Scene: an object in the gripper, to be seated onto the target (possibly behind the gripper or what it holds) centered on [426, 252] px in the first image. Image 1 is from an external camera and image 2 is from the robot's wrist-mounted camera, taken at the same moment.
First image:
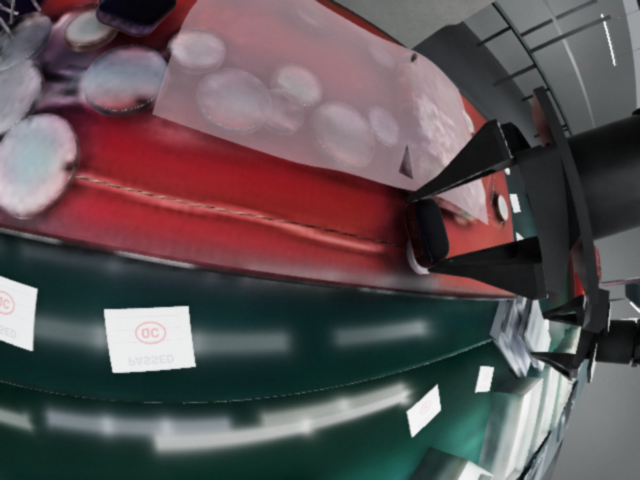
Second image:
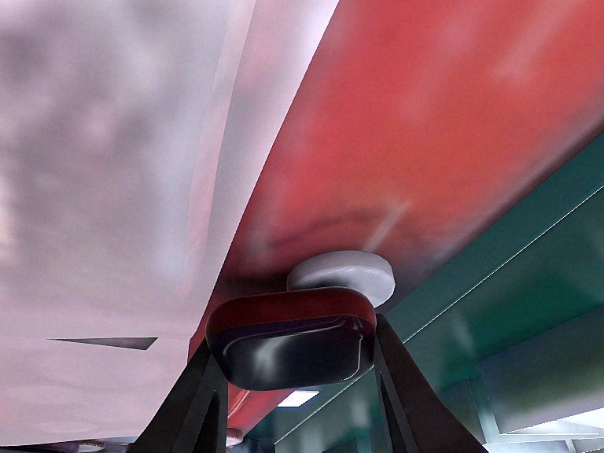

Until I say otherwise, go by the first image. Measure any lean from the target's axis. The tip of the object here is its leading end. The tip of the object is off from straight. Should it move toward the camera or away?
away
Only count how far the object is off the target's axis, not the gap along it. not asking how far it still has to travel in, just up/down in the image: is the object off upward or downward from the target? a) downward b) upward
b
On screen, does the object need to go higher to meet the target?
No
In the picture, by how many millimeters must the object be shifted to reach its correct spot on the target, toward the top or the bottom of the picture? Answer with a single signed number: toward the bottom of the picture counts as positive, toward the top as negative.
+13 mm
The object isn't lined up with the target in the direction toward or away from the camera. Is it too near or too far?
Too near
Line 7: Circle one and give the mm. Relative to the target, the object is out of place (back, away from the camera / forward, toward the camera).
Forward, toward the camera, 8 mm
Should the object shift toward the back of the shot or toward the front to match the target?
Toward the back
